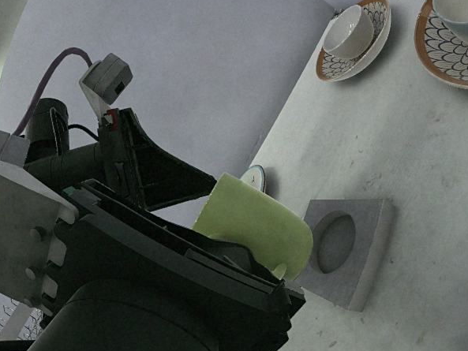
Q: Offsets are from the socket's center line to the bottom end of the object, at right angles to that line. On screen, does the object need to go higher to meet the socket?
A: Yes

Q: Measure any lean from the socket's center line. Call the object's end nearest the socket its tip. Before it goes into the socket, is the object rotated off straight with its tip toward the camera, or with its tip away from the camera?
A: It's rotated with its tip toward the camera.

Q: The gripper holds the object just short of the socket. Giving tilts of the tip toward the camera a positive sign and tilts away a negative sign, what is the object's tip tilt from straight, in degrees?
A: +15°

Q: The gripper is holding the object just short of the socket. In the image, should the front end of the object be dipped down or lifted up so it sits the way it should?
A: up

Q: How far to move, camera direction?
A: 11.3 mm away from the camera.

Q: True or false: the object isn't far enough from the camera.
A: True

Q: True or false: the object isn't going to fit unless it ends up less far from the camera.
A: False
